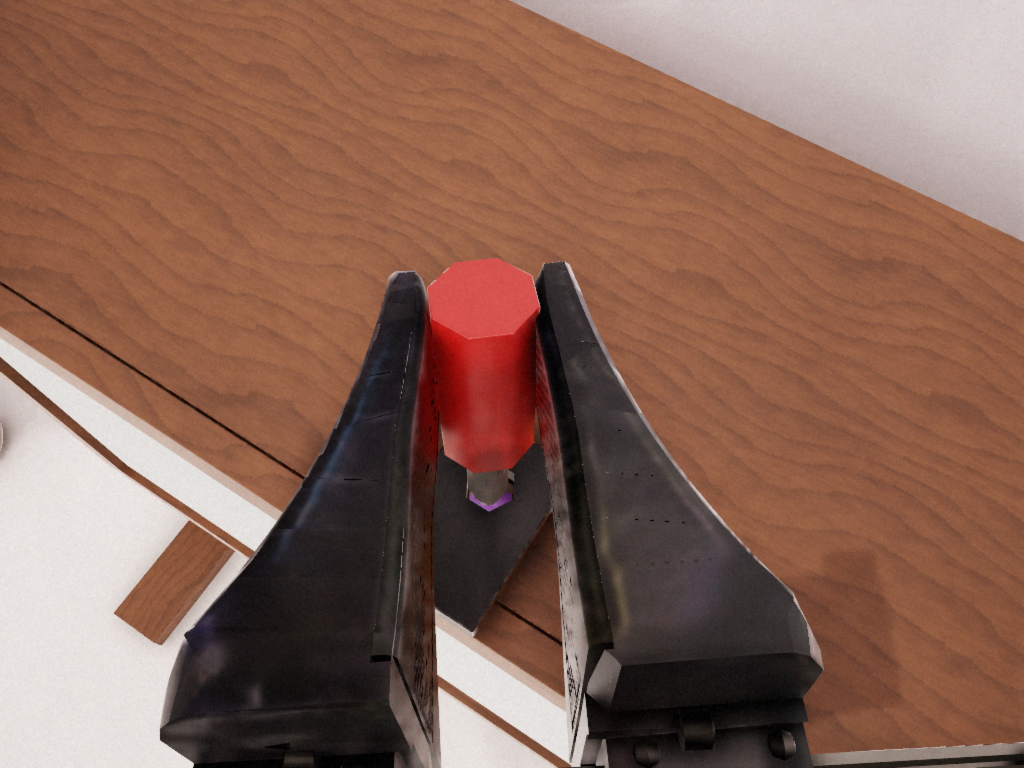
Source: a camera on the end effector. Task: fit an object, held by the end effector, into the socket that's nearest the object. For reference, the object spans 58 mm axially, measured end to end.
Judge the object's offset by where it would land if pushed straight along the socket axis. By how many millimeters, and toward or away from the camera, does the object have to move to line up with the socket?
3.1 mm away from the camera.
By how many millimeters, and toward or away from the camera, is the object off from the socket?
3.1 mm toward the camera.
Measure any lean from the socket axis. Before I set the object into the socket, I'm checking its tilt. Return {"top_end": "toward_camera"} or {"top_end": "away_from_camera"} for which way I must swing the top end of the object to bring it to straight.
{"top_end": "toward_camera"}
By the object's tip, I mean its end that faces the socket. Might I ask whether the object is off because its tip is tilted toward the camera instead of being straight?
Yes
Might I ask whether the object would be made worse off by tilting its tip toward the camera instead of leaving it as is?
Yes
